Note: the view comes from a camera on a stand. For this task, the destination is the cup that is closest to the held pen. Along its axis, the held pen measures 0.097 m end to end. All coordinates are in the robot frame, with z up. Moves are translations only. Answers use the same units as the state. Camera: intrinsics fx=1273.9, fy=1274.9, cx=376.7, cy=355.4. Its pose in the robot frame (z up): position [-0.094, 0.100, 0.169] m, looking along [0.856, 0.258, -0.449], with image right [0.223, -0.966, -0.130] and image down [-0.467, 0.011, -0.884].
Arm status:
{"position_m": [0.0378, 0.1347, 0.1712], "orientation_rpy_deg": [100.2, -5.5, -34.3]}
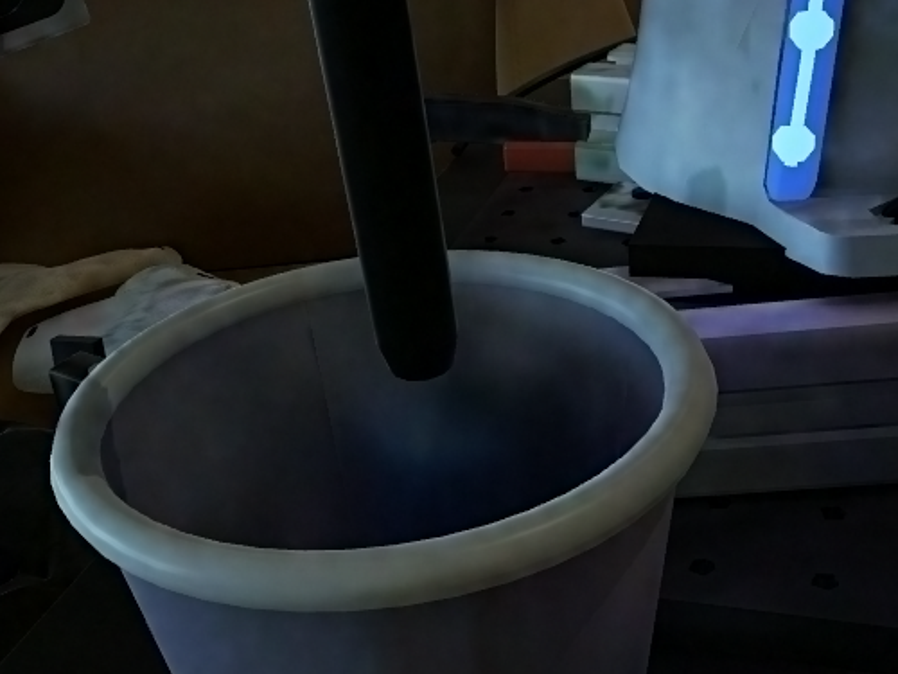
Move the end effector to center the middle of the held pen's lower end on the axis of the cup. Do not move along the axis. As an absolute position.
[0.0408, 0.1421, 0.1712]
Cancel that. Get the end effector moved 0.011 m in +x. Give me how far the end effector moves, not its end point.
[0.0110, 0.0000, 0.0000]
